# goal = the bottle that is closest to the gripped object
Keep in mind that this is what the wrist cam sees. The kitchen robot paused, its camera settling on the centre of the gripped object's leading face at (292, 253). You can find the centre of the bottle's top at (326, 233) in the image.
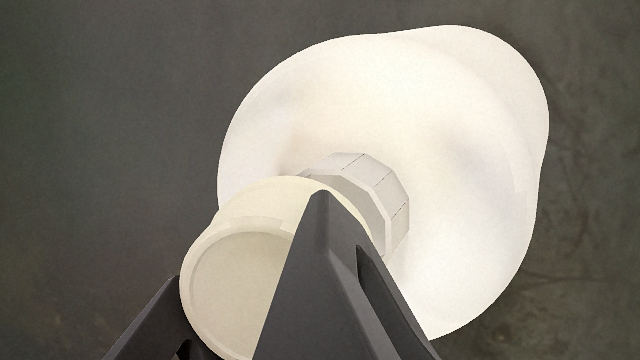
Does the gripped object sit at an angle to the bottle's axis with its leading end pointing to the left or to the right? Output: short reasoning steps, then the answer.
Leading end at (292, 253)
20 mm back along its center line: (268, 290)
If it were straight, that would be at (258, 283)
The difference has a component of 9.9 px to the right
At about 4.37 px/mm, that's 9.9 / 4.37 = 2.3 mm
Its rear end leans asin(2.3 / 20) = 7° that way, so its leading end points to the left
Final answer: Left

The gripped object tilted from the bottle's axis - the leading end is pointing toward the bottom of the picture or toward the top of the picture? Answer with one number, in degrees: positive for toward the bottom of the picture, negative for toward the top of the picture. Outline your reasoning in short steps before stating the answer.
Leading end at (292, 253)
20 mm back along its center line: (268, 290)
If it were straight, that would be at (258, 283)
The difference has a component of 5.9 px toward the bottom of the picture
At about 4.41 px/mm, that's 5.9 / 4.41 = 1.3 mm
Its rear end leans asin(1.3 / 20) = 4° that way, so its leading end points toward the top of the picture
Final answer: -4

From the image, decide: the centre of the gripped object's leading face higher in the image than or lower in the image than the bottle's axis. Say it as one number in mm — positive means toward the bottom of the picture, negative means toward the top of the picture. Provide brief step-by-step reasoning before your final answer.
Leading end at (292, 253), bottle at (326, 233)
Gap along the axis ≈ 3.3 mm
Pushed straight on, it lands at (297, 249)
Its miss has a component of 18.9 px toward the bottom of the picture
Scale that way ≈ 3.94 px/mm
Offset = 18.9 / 3.94 = 4.8 mm
Final answer: +4.8
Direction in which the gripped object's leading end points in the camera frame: [0.21, -0.29, 0.93]
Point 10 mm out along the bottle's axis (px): (313, 246)
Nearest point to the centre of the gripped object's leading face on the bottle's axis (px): (322, 237)
